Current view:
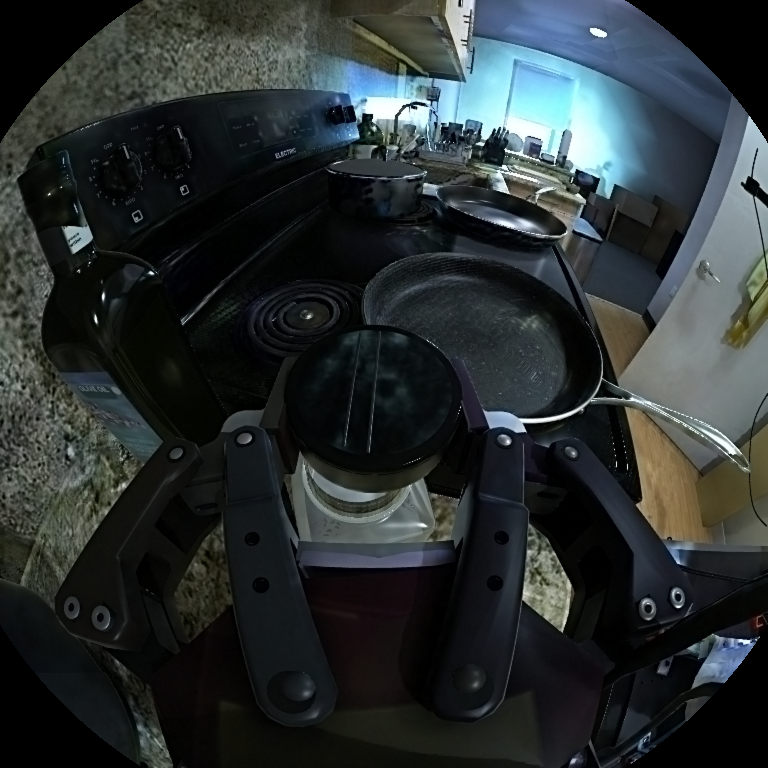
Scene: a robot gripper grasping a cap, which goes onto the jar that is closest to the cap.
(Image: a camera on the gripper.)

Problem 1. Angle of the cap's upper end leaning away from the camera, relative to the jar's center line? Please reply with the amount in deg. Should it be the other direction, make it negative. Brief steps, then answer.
If it were straight, the cap would be seen about 34° from end-on
It's seen about 32° from end-on
Its upper end leans 34 - 32 = 2° towards the camera, so its leading end points away from the camera
Answer: -2

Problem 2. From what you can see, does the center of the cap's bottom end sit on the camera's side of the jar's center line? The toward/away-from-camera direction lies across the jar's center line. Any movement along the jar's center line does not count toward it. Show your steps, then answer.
Leading end at [372, 418], jar at [357, 454]
Gap along the axis ≈ 36.4 mm
Pushed straight on, it lands at [370, 463]
Its miss has a component of 8.8 px towards the camera
Scale that way ≈ 1.99 px/mm
Offset = 8.8 / 1.99 = 4.4 mm
Answer: Yes

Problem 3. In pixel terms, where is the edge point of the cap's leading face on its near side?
[374, 494]

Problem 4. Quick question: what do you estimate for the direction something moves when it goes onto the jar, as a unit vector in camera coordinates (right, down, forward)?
[-0.05, 0.64, 0.77]

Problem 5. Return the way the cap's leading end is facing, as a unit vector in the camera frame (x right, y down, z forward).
[-0.05, 0.61, 0.79]

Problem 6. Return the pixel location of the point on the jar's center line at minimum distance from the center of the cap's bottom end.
[355, 407]

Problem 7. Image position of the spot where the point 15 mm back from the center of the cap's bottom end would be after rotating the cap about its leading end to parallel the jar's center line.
[374, 391]

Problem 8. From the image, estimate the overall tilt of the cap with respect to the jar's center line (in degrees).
2 degrees

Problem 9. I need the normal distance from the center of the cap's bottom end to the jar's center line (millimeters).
7.6 mm
